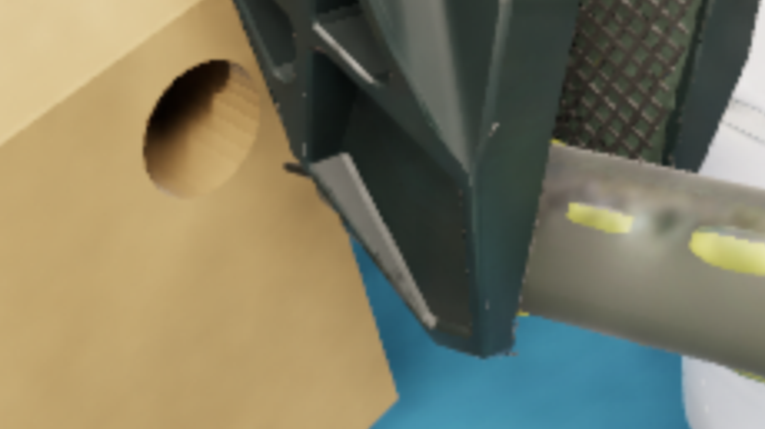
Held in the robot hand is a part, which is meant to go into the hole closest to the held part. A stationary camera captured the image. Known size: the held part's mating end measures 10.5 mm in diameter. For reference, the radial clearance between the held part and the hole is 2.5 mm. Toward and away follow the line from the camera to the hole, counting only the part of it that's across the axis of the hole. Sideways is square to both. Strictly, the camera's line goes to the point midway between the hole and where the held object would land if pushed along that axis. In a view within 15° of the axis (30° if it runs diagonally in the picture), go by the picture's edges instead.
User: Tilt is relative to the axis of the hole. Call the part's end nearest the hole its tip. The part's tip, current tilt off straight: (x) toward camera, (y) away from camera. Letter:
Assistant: y
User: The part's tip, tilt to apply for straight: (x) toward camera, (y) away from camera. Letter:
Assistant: x
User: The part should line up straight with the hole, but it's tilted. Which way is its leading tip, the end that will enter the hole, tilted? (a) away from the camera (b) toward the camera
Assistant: a
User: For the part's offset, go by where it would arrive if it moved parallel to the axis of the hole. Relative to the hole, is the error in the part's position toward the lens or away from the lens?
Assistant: Away from the lens
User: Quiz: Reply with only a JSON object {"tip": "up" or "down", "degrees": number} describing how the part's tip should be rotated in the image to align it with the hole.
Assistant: {"tip": "up", "degrees": 10.7}
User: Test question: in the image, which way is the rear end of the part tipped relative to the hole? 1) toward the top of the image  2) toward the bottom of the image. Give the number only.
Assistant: 1
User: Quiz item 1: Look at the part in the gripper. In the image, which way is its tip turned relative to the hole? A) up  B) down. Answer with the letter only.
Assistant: B
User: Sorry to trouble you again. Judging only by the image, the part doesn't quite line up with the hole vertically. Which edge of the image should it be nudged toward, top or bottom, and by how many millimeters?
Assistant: Bottom, 1.0 mm
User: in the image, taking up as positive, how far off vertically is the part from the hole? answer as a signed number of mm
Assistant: +1.0 mm
